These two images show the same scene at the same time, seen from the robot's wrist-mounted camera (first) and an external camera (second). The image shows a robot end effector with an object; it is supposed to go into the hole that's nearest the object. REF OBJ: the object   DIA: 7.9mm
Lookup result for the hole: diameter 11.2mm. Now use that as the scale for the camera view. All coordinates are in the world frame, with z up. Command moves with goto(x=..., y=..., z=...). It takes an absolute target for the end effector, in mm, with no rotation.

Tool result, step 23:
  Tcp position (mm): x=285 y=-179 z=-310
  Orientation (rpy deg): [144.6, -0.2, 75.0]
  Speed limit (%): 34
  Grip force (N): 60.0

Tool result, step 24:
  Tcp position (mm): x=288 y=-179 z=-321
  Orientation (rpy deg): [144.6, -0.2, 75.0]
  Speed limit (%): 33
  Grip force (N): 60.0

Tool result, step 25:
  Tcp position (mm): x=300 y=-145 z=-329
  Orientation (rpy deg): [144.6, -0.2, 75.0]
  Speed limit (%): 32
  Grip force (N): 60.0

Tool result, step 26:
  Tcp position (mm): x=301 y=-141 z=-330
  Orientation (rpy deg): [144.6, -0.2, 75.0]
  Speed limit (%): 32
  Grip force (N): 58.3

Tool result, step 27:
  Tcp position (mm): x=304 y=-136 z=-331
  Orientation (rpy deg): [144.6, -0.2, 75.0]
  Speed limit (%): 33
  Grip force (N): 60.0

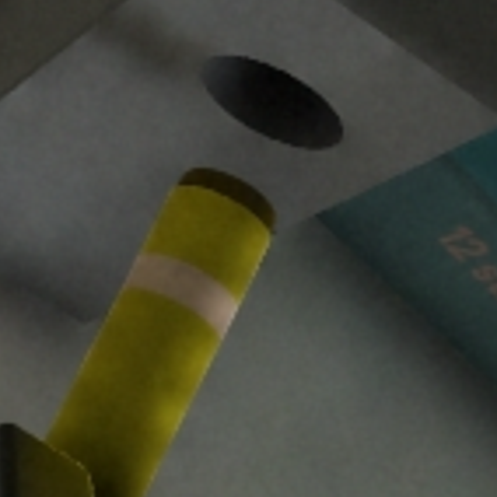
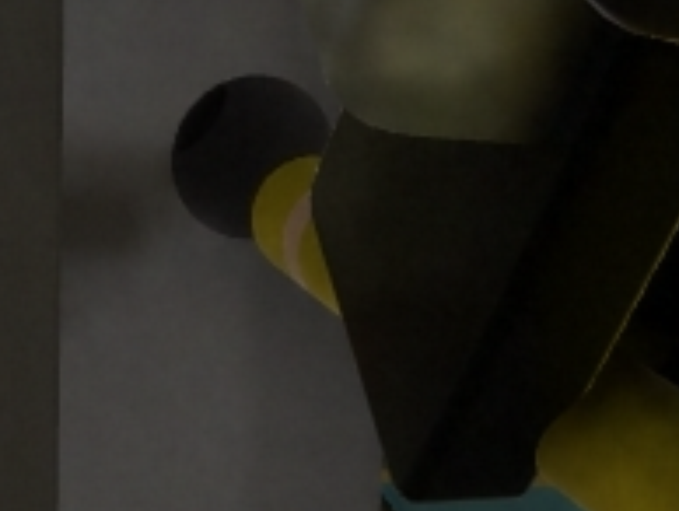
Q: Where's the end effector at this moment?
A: x=304 y=-136 z=-331
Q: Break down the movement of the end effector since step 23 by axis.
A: x=19 y=43 z=-21
